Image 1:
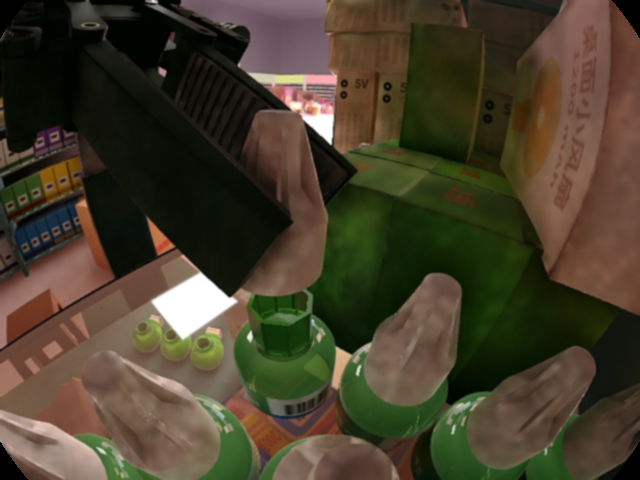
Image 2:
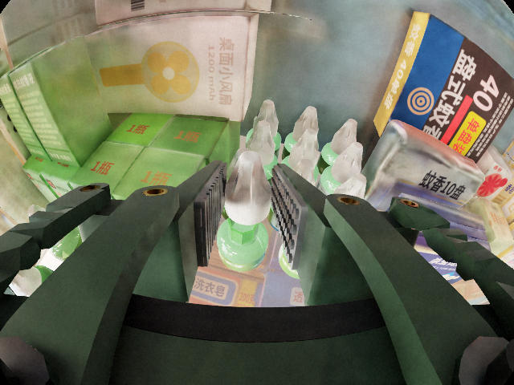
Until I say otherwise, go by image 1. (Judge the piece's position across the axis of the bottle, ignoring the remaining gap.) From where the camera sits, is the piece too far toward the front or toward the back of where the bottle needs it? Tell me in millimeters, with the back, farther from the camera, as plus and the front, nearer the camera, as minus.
-2 mm
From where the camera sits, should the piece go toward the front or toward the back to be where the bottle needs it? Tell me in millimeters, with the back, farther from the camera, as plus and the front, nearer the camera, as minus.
+2 mm
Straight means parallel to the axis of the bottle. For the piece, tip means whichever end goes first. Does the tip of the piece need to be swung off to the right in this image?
Yes.
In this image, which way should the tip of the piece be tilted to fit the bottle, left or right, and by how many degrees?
Right, 3 degrees
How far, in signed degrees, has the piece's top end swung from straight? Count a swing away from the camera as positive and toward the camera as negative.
-2°
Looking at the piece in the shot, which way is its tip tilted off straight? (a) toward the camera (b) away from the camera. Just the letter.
b
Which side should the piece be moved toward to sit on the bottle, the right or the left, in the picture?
right
